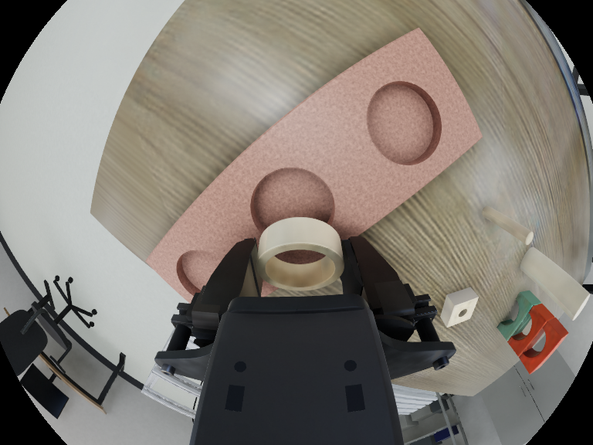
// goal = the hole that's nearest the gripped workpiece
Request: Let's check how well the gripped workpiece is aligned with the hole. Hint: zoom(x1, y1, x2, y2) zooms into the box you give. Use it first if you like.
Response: zoom(200, 150, 420, 370)
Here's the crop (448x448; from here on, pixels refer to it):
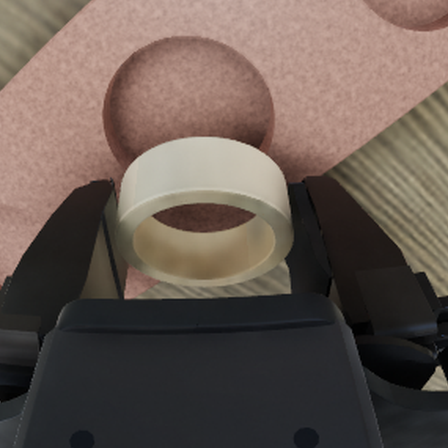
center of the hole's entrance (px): (188, 122)
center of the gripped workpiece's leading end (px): (203, 194)
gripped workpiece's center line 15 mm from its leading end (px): (204, 246)
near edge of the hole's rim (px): (193, 35)
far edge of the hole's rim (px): (183, 199)
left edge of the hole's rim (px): (102, 116)
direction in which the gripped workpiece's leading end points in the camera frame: [0.00, -0.71, 0.70]
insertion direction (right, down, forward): [0.03, -0.38, 0.92]
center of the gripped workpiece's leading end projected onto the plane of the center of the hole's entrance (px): (204, 174)
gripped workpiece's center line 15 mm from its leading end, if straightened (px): (203, 228)

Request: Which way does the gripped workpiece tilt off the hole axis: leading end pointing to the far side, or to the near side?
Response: near side

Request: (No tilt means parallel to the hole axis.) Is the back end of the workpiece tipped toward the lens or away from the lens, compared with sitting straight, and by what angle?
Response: Away from the lens, 22°

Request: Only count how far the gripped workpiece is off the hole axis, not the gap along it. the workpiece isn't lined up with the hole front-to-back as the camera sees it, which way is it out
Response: back, away from the camera
